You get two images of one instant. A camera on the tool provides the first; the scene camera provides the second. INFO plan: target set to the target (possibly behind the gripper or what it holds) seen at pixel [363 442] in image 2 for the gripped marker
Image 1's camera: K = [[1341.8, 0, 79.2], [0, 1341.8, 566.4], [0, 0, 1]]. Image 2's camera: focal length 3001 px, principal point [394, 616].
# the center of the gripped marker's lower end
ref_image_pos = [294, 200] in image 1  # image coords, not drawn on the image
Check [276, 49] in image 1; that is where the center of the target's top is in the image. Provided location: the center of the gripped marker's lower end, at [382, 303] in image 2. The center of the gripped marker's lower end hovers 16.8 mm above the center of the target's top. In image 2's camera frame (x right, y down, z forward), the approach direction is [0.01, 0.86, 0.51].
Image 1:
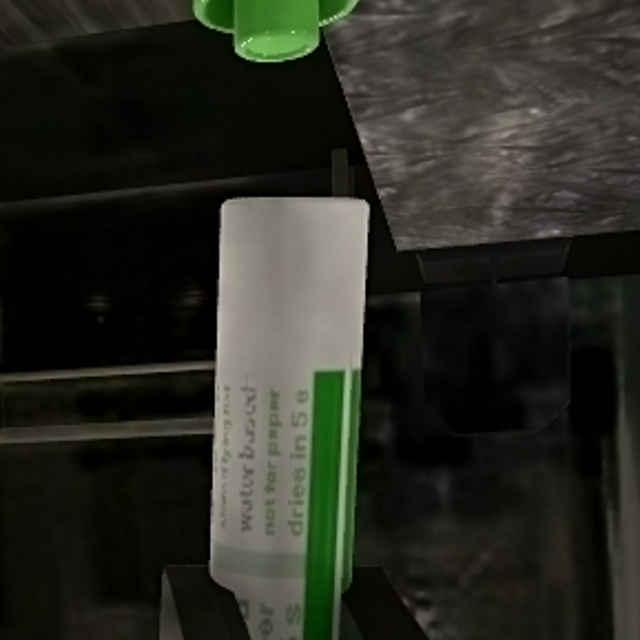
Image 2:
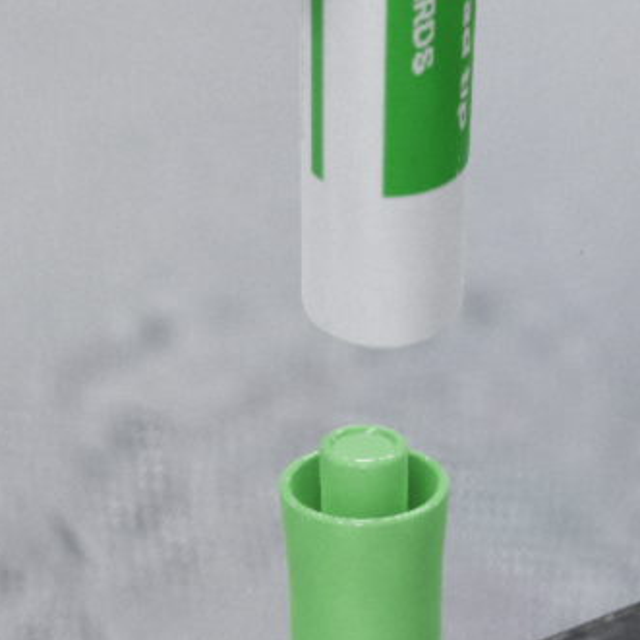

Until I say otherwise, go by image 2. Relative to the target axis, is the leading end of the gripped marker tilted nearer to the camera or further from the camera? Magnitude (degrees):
11° further
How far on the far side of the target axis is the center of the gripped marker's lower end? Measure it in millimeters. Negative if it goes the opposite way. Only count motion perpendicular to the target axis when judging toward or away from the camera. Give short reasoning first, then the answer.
Image 2: leading end at [382, 303], target at [363, 442]
Image 1: leading end at [294, 200], target at [276, 49]
Let g be the gap along the axis, d the offset away from image 2's camera, and s the offset to the right in image 2
s ≈ 2.1 mm
In image 2 it looks 14.6 mm out along the axis: 0.89 g + 0.46 d = 14.6
In image 1 it looks 16.5 mm out along the axis: 0.95 g - 0.29 d + 0.15 s = 16.5
Solving: g = 16.8 mm, d = -0.8 mm
Answer: -0.8
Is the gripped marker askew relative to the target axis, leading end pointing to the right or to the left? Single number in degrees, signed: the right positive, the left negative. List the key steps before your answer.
Leading end at [382, 303]
30 mm back along its center line: [386, 55]
If it were straight, that would be at [379, 30]
The difference has a component of 6.7 px to the right
At about 10.05 px/mm, that's 6.7 / 10.05 = 0.7 mm
Its back end leans asin(0.7 / 30) = 1° that way, so its leading end points to the left
Answer: -1
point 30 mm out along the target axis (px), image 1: [284, 312]
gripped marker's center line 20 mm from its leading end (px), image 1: [288, 373]
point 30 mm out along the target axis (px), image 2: [360, 184]
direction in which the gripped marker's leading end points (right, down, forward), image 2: [-0.02, 0.75, 0.67]
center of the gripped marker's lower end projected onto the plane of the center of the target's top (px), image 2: [383, 445]
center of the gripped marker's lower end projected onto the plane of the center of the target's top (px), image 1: [290, 53]
